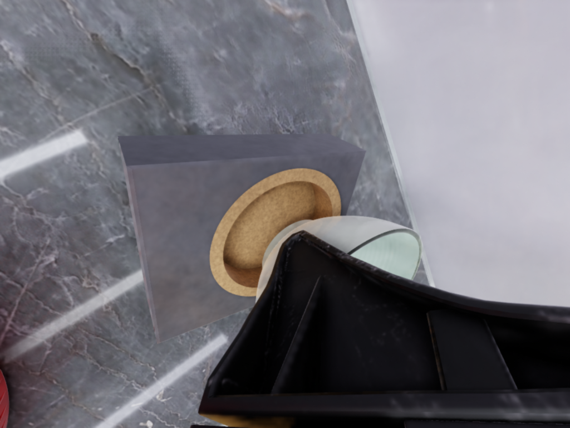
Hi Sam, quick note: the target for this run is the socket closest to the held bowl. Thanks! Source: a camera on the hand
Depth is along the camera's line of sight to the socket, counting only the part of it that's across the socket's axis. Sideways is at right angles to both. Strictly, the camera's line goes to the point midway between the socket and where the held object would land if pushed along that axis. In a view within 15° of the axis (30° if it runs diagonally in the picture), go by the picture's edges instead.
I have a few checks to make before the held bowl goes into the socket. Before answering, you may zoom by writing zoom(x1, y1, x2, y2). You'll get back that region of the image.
zoom(220, 150, 420, 350)
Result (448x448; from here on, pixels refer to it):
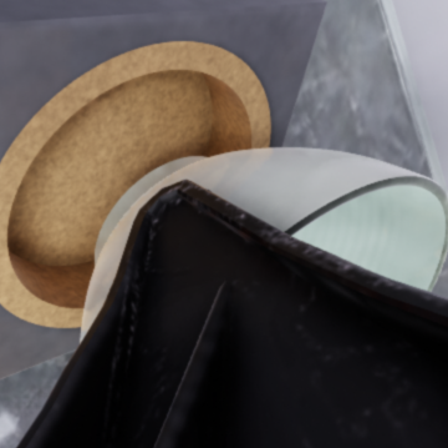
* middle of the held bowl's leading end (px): [167, 227]
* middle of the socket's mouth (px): [142, 199]
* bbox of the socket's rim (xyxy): [7, 70, 251, 308]
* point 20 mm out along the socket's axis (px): [179, 239]
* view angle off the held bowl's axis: 54.1°
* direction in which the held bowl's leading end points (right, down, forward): [-0.53, -0.50, 0.69]
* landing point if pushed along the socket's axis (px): [164, 223]
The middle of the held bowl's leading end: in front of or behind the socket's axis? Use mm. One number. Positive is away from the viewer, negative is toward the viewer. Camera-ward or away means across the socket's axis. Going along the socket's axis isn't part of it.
16.8
